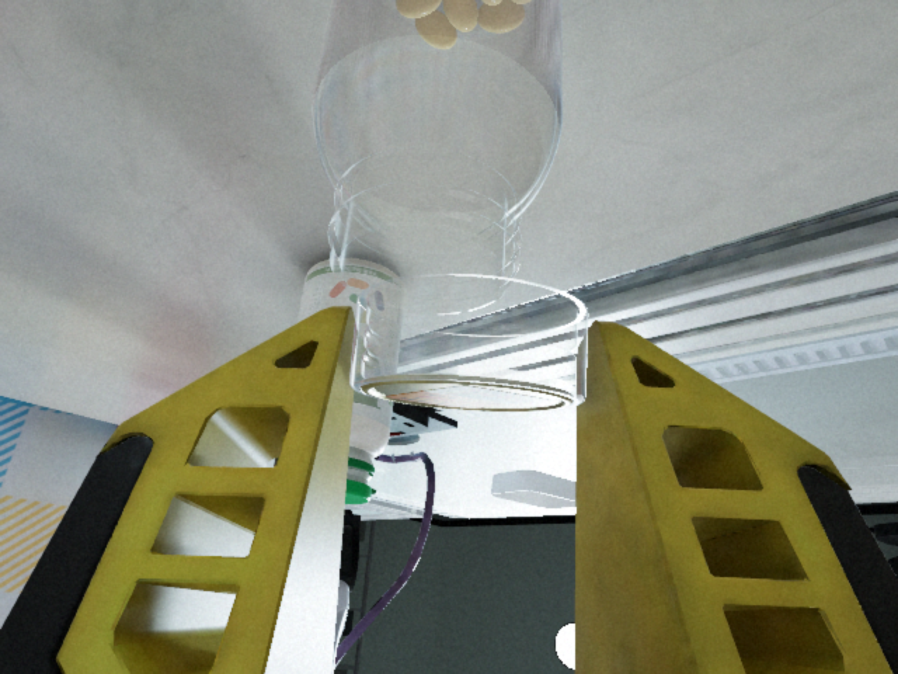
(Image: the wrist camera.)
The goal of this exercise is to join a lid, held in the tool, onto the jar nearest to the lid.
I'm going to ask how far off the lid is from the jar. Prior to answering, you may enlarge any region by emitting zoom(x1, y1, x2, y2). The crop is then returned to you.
zoom(270, 80, 730, 540)
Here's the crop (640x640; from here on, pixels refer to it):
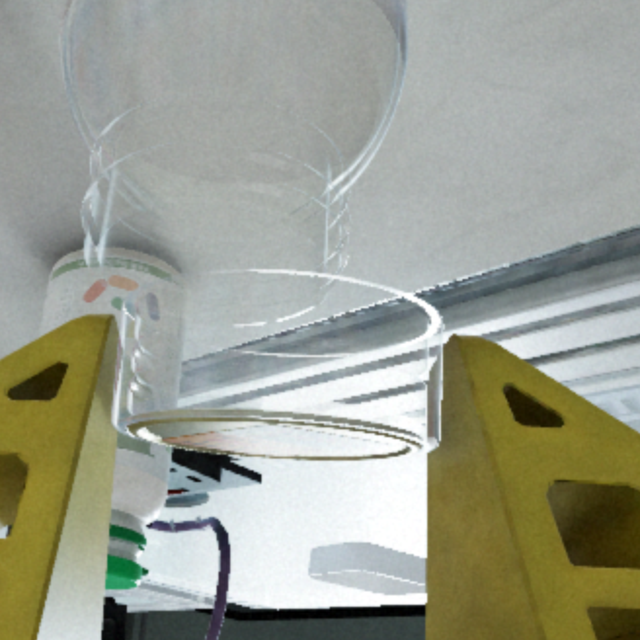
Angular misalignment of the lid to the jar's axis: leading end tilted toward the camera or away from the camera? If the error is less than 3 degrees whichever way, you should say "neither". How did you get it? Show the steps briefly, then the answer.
Leading end at (281, 320)
10 mm back along its center line: (276, 400)
If it were straight, that would be at (276, 396)
The difference has a component of 5.8 px away from the camera
At about 3.06 px/mm, that's 5.8 / 3.06 = 1.9 mm
Its back end leans asin(1.9 / 10) = 11° that way, so its leading end points toward the camera
Answer: Toward
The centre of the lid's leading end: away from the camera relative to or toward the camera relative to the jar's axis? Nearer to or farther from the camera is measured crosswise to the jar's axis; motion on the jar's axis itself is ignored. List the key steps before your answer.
Leading end at (281, 320), jar at (211, 271)
Gap along the axis ≈ 7.9 mm
Pushed straight on, it lands at (284, 264)
Its miss has a component of 12.3 px toward the camera
Scale that way ≈ 3.9 px/mm
Offset = 12.3 / 3.9 = 3.2 mm
Answer: Toward
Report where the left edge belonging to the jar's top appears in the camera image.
(83, 260)
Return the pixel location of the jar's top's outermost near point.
(212, 196)
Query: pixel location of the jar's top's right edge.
(340, 281)
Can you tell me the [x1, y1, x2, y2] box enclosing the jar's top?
[82, 197, 339, 327]
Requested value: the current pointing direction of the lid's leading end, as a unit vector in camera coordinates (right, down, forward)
[0.07, -0.97, 0.22]
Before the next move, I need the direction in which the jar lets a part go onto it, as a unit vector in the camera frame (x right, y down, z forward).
[0.07, -0.91, 0.40]
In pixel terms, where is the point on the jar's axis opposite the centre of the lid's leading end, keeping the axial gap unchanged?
(206, 325)
